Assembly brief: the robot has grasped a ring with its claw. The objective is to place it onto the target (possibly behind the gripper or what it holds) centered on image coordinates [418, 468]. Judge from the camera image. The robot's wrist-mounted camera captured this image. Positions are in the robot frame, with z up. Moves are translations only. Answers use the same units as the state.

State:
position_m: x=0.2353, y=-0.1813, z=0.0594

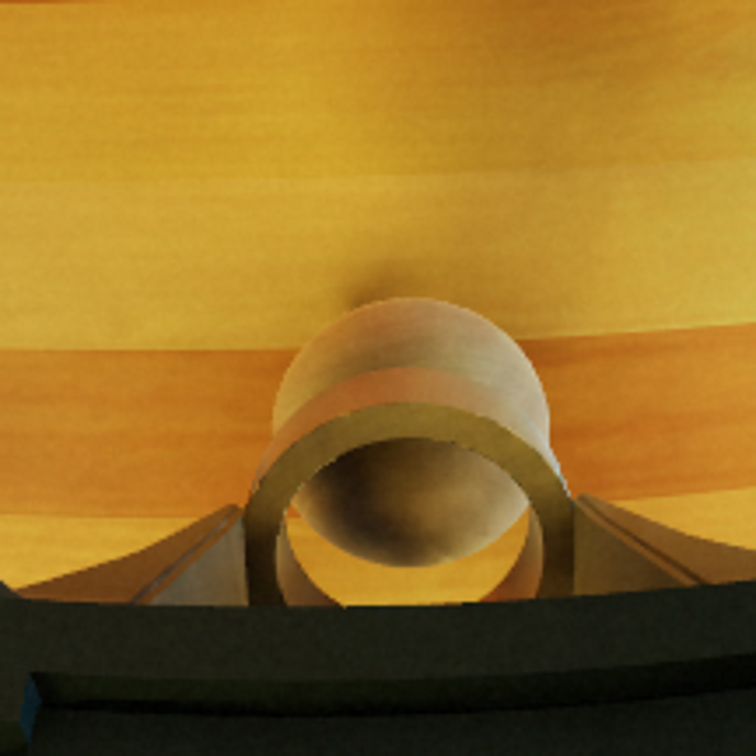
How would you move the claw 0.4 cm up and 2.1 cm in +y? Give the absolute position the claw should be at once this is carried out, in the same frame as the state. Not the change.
x=0.2353, y=-0.1603, z=0.0634
